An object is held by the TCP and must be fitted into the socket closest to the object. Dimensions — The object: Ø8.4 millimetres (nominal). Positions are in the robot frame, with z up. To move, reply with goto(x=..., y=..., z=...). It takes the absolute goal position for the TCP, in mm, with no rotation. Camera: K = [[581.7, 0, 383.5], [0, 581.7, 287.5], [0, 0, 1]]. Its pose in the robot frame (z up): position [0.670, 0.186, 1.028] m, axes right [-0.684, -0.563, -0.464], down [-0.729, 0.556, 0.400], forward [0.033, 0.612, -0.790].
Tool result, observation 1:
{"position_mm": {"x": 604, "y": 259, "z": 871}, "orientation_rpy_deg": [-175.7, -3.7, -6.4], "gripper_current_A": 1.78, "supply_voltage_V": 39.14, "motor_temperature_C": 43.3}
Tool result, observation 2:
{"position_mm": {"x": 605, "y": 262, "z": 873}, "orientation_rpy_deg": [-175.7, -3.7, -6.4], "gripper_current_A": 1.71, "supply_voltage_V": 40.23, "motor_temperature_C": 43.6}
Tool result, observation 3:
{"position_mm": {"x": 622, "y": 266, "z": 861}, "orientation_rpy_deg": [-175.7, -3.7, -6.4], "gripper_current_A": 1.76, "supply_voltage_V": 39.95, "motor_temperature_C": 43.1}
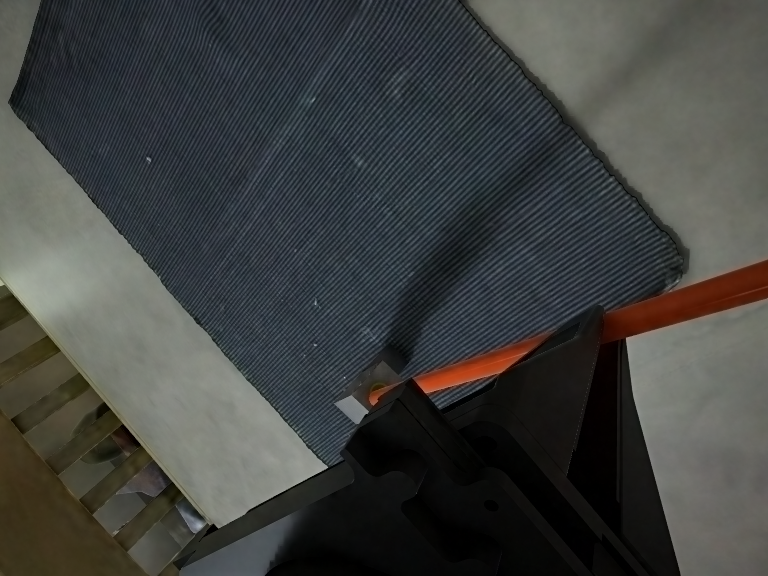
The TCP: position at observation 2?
{"x": 605, "y": 262, "z": 873}

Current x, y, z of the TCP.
{"x": 622, "y": 266, "z": 861}
